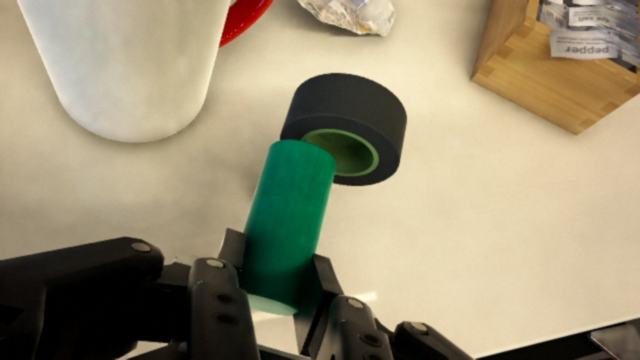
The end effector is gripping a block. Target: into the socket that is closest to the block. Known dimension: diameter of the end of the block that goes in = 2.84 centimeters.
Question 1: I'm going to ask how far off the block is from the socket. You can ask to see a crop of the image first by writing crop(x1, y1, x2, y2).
crop(230, 90, 500, 360)
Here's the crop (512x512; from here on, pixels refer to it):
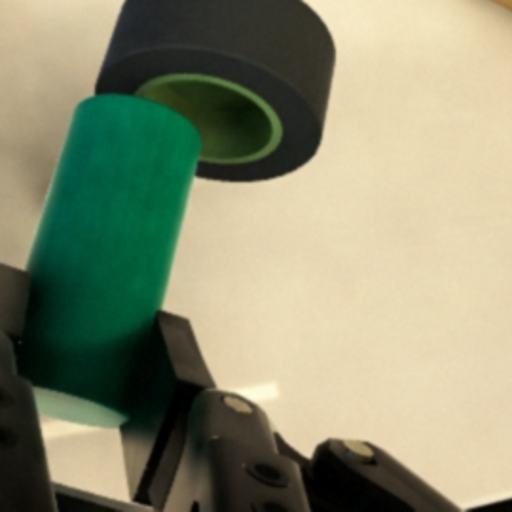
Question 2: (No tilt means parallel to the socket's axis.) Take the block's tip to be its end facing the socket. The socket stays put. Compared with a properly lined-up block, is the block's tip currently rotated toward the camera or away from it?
The tip is rotated 3.6° toward the camera.
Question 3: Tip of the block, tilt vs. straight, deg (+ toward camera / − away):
3.6°
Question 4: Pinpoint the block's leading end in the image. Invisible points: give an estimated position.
(137, 128)
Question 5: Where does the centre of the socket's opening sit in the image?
(205, 121)
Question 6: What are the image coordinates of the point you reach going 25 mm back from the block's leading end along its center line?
(108, 233)
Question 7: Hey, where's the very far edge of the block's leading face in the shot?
(131, 156)
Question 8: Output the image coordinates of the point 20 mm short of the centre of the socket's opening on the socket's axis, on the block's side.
(185, 201)
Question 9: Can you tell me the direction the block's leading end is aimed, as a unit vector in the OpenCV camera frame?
[0.22, -0.87, 0.44]
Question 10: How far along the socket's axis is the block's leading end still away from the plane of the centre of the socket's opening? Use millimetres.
5 mm
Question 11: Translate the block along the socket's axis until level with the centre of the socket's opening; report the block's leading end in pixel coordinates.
(143, 108)
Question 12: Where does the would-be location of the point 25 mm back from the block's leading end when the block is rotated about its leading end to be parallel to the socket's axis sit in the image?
(107, 230)
